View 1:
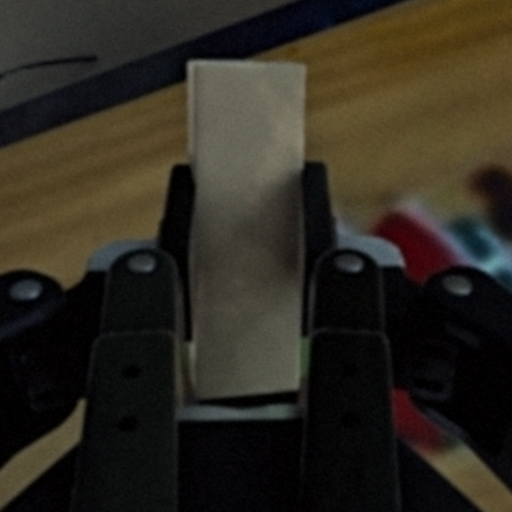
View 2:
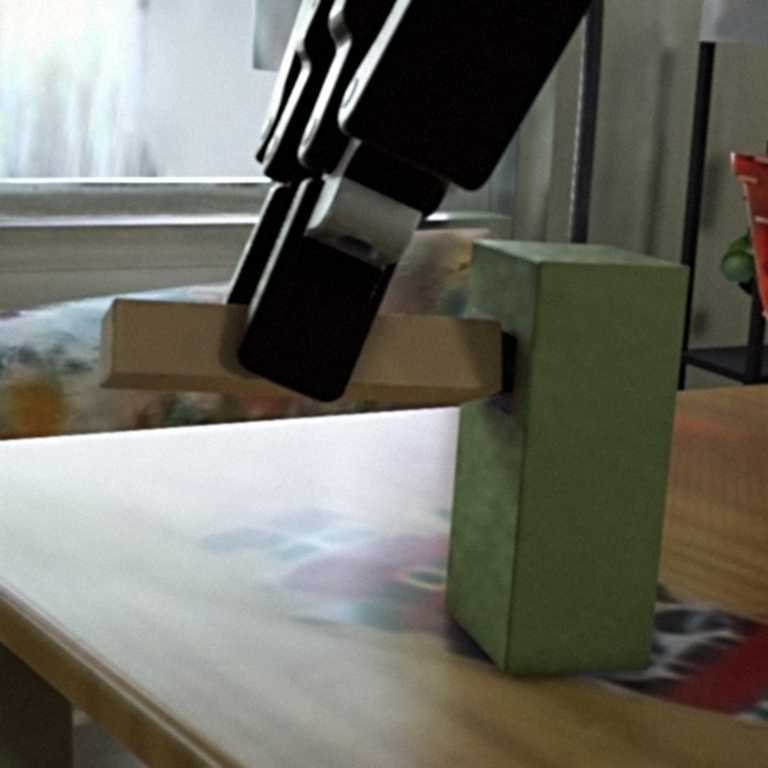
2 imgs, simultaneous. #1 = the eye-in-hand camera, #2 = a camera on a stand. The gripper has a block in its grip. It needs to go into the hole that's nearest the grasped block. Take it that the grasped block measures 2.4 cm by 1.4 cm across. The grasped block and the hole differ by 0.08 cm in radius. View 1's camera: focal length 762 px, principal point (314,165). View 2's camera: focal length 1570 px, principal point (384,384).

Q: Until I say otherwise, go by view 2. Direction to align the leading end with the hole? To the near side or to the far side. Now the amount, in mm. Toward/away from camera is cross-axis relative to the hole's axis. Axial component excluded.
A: 0.4 mm to the far side
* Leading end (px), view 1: (243,382)
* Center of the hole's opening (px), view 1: (245,391)
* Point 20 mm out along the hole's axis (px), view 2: (398,363)
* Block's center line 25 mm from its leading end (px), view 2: (362,357)
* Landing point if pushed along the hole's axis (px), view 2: (493,364)
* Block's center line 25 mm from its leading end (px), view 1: (244,280)
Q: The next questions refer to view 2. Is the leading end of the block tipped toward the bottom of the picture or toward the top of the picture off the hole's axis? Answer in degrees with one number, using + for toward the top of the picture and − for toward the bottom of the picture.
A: -1.6
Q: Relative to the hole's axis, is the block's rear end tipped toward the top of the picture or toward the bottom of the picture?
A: Up
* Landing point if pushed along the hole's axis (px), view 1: (243,392)
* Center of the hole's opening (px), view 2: (493,365)
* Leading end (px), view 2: (482,363)
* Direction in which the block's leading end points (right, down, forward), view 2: [0.96, 0.05, 0.26]
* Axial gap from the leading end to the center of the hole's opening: 2.5 mm
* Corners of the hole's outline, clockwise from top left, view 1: (198,375), (301,379), (296,408), (184,404)
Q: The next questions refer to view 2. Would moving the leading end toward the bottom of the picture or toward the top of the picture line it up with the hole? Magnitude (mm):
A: 0.4 mm down
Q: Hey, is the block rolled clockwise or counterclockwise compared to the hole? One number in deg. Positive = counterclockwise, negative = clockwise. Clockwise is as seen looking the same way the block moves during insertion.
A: 17.9
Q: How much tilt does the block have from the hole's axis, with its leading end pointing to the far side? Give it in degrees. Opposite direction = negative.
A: -0.2
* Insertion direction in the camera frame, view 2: [0.96, 0.02, 0.27]
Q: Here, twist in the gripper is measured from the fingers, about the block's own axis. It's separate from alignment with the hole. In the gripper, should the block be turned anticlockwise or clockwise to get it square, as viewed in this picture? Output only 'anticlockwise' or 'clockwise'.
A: clockwise
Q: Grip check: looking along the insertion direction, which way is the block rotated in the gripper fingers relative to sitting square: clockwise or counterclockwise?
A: Counterclockwise
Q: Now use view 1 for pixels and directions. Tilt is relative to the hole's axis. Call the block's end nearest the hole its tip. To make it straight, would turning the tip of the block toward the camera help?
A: Yes
